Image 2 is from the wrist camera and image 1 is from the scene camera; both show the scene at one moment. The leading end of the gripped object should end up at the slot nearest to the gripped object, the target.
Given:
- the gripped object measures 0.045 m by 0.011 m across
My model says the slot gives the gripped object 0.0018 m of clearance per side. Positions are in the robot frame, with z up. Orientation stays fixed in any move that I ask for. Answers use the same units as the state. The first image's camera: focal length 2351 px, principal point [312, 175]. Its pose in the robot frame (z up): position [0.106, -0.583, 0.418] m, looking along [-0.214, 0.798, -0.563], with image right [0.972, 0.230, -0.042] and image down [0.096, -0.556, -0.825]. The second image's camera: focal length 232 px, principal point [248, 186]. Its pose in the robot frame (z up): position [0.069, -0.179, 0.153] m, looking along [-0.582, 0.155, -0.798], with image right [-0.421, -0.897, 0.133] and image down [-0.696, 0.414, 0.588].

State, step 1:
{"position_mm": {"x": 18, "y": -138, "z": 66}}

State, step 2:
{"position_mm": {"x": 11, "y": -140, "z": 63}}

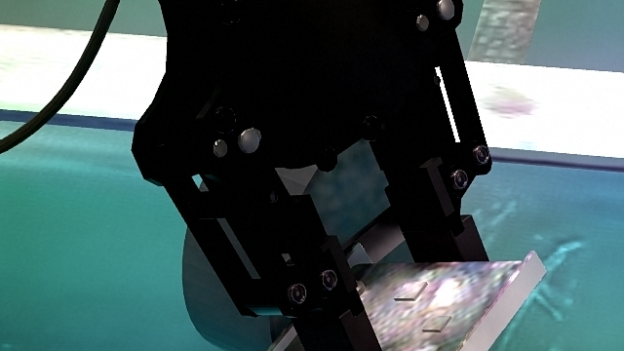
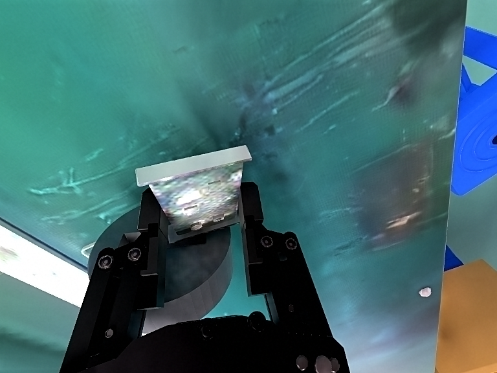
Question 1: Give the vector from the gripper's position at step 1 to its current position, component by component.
{"x": -7, "y": -2, "z": -3}
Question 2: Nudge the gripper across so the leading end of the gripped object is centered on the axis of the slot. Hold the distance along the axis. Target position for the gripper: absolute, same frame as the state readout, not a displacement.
{"x": 21, "y": -117, "z": 67}
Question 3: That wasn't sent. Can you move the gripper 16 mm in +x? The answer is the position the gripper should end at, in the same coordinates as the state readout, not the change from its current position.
{"x": 27, "y": -140, "z": 63}
